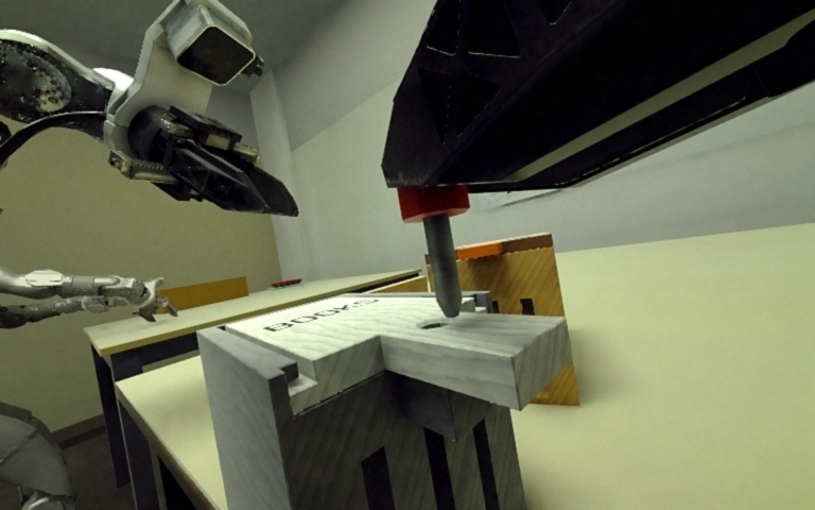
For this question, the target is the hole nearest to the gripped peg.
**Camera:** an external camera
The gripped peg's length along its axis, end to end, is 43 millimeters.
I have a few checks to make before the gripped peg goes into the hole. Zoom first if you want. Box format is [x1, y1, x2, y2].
[350, 190, 550, 390]
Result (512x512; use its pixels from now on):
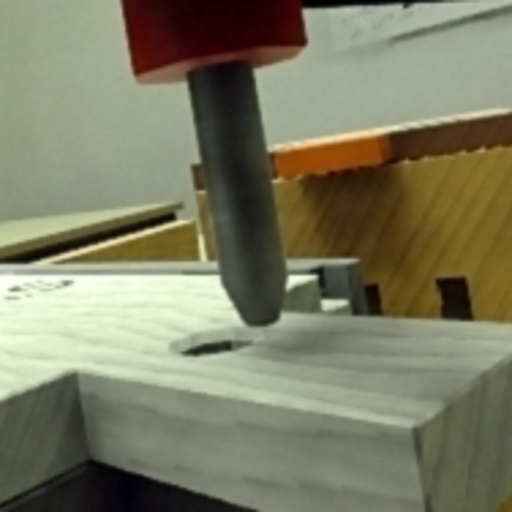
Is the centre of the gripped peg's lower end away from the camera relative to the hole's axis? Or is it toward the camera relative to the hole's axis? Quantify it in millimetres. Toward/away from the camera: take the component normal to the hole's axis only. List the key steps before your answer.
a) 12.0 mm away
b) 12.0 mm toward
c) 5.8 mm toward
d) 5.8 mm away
Lower end at [262, 324], hole at [215, 341]
Gap along the axis ≈ 2.3 mm
Pushed straight in, it lands at [266, 349]
Its miss has a component of 16.4 px toward the camera
Scale that way ≈ 2.84 px/mm
Offset = 16.4 / 2.84 = 5.8 mm
Final answer: c
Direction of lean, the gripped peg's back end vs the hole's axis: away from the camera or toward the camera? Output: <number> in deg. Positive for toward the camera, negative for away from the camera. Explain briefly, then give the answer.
If it were straight, the gripped peg would be seen about 77° from end-on
It's seen about 78° from end-on
Its back end leans 78 - 77 = 1° away from the camera, so its lower end points toward the camera
Final answer: -1
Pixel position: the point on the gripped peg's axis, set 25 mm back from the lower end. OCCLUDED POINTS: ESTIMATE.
[215, 45]
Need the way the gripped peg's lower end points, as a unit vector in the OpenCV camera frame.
[0.17, 0.99, -0.02]
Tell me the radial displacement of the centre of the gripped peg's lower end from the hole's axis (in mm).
7.3 mm
